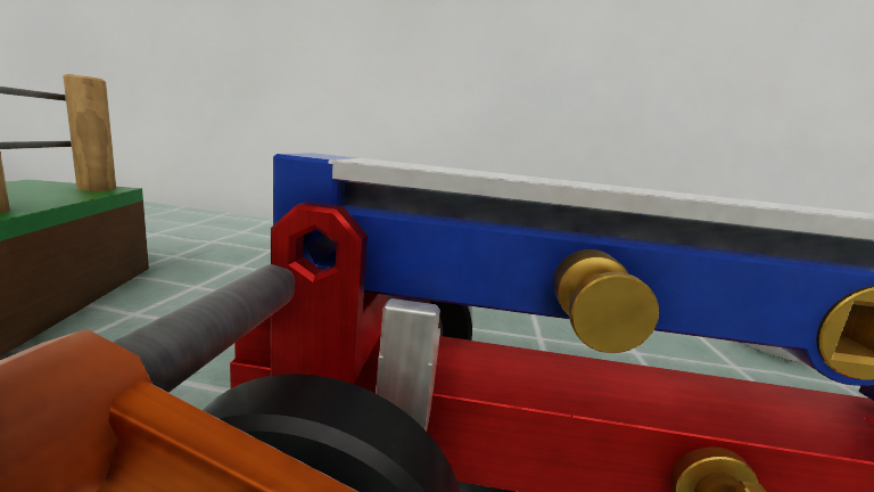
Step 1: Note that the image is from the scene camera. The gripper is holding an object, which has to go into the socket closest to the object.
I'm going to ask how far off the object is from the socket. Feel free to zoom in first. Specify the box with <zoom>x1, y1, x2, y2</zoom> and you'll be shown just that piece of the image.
<zoom>140, 110, 370, 340</zoom>
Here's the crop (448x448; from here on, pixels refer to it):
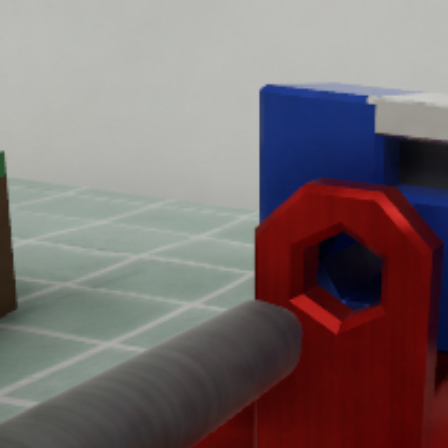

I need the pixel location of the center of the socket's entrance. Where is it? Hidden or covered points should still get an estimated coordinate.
(338, 279)

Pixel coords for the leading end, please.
(280, 328)

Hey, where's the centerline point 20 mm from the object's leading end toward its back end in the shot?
(145, 412)

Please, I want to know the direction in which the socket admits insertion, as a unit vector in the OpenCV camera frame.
[0.10, -0.24, 0.97]

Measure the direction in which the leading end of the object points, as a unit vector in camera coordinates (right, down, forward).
[0.11, -0.22, 0.97]

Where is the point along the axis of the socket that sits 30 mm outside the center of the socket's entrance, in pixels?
(155, 396)

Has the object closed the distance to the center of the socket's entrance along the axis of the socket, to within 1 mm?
No

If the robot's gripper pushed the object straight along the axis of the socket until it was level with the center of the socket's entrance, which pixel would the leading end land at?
(308, 310)

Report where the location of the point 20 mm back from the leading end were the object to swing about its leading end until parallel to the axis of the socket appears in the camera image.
(148, 417)

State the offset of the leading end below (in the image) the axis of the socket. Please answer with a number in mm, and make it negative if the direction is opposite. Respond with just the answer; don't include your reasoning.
3.4

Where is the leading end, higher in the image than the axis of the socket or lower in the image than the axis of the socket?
Lower

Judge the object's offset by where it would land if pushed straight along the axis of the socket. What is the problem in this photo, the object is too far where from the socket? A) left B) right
A

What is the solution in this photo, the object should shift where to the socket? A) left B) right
B
